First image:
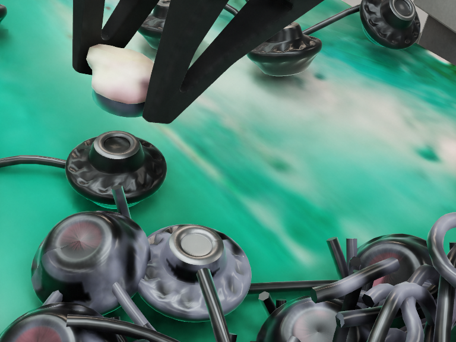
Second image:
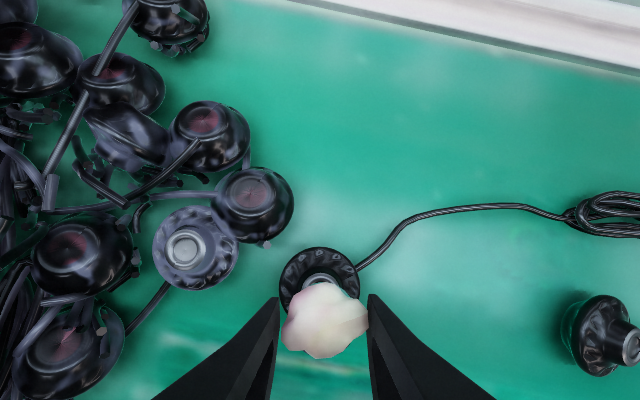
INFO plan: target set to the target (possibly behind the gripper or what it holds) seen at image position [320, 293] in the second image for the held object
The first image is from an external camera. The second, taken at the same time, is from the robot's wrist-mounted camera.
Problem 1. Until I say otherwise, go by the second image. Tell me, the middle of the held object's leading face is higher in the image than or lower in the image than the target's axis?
lower

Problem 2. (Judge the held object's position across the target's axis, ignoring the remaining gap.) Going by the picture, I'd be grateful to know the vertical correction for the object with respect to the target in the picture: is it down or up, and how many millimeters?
Up, 4.0 mm

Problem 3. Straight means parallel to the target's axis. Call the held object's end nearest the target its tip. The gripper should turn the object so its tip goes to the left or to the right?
So the tip goes to the left.

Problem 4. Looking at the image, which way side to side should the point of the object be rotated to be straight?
Left

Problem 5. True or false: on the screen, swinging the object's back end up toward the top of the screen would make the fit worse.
False
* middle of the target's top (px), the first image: (117, 143)
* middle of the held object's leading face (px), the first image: (125, 97)
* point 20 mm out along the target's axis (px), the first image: (117, 101)
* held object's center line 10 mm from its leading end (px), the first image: (128, 75)
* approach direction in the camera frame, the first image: [-0.12, 0.76, 0.64]
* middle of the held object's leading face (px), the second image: (323, 314)
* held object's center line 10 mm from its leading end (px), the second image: (322, 324)
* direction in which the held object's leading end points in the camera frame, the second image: [0.03, 0.04, 1.00]
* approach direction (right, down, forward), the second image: [-0.04, 0.10, 0.99]
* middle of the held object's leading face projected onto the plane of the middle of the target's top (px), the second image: (320, 302)
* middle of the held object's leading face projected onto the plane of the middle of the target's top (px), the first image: (124, 138)

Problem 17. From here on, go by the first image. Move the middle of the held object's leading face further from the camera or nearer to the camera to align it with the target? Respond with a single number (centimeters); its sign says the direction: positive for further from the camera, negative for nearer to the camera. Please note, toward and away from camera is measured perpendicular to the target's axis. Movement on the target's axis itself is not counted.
-0.28
